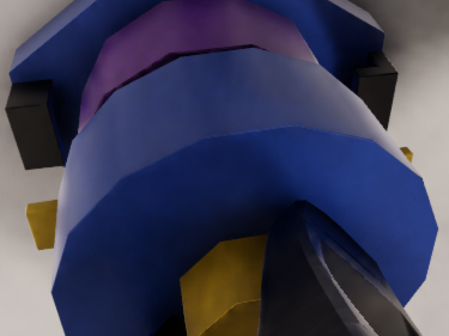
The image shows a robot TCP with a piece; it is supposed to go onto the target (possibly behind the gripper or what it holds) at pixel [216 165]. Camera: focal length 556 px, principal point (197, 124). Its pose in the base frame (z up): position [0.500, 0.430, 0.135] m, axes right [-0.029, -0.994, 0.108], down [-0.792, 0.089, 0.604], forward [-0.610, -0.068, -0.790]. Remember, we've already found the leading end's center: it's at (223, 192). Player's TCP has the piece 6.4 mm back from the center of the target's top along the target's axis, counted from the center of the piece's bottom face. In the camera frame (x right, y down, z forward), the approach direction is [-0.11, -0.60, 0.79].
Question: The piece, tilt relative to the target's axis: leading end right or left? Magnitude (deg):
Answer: left, 3°

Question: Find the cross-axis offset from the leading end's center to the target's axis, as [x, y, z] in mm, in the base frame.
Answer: [2.6, 0.7, 0.0]

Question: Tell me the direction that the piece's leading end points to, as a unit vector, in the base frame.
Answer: [-0.06, 0.05, -1.00]

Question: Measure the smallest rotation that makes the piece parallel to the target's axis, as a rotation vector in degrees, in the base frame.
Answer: [-3, -3, 0]

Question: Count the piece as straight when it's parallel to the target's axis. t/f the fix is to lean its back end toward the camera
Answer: false

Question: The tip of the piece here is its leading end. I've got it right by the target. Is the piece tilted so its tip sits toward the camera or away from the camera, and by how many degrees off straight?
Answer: Tip away from the camera, 3°

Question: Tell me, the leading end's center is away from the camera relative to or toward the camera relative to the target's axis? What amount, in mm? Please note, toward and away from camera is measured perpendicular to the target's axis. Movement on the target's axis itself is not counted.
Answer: away, 2.7 mm

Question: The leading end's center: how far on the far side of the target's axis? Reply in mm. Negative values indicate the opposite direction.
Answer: +2.7

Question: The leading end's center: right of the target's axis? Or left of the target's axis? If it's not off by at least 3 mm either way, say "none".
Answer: none

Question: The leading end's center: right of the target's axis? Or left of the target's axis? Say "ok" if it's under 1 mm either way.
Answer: ok

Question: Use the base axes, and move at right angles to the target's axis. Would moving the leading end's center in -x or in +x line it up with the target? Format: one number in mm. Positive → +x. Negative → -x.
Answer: +2.6
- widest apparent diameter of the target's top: 275 px
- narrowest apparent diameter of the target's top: 204 px
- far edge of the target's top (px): (234, 251)
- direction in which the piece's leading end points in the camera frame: [-0.15, -0.55, 0.82]
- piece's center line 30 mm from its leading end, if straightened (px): (248, 309)
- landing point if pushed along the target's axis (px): (219, 173)
